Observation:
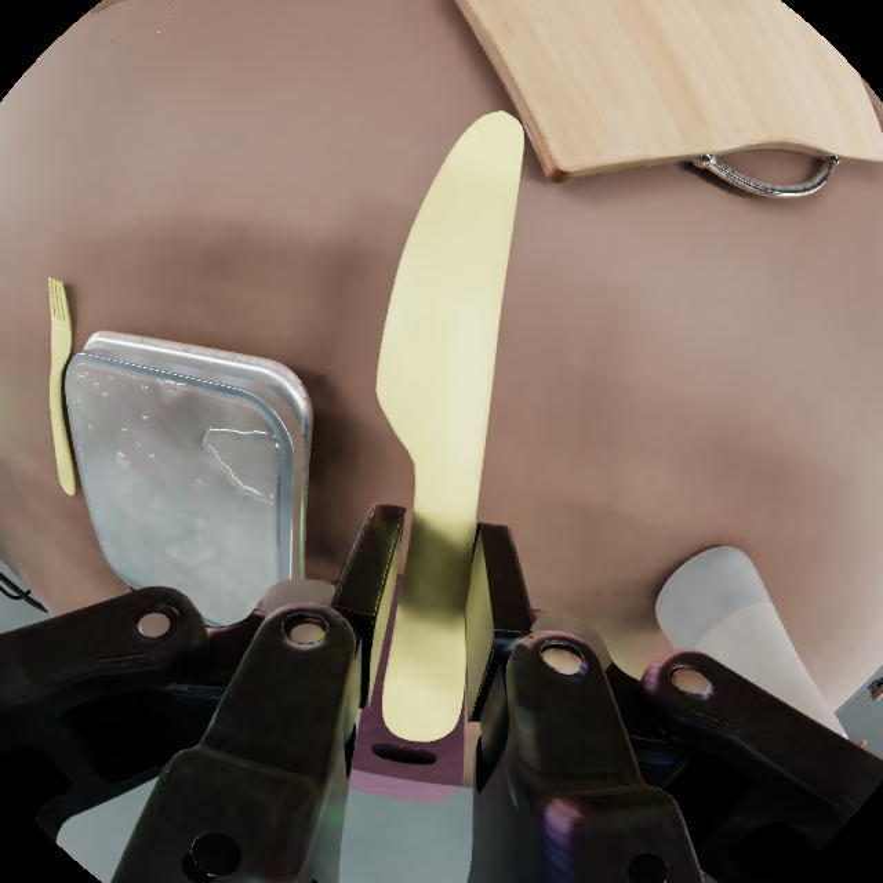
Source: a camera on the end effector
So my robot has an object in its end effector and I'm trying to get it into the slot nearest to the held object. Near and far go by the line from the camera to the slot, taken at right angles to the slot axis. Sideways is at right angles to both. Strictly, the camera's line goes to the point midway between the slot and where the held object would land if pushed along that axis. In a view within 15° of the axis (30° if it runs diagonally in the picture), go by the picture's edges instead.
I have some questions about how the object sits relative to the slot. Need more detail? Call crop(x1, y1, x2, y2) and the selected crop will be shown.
crop(310, 510, 630, 830)
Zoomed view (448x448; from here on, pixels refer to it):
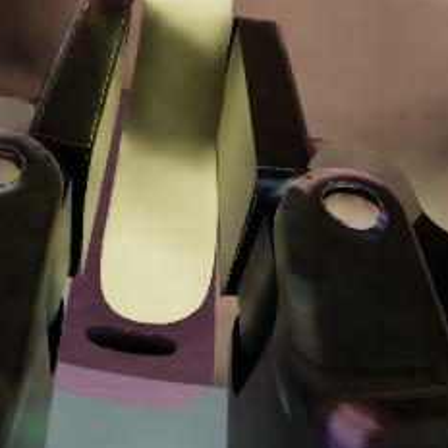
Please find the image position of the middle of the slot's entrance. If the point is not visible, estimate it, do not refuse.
(131, 341)
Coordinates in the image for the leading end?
(149, 319)
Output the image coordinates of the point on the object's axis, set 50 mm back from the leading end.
(170, 168)
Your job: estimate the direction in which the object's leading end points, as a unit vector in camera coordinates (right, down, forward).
[-0.11, 0.97, 0.21]
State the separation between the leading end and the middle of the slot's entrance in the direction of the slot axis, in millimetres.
19 mm
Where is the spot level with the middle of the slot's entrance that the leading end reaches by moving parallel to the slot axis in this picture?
(131, 342)
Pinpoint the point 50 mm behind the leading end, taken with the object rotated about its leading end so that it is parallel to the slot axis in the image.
(227, 216)
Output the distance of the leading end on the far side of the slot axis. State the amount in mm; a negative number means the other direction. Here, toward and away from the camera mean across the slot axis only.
0
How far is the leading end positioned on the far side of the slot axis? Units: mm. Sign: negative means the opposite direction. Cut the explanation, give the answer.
0
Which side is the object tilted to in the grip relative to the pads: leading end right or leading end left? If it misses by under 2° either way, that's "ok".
ok
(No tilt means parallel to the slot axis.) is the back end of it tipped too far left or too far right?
left
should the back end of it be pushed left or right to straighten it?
right
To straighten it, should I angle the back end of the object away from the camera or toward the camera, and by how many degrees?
Toward the camera, 4 degrees
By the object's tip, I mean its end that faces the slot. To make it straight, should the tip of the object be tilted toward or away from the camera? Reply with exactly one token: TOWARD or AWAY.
AWAY
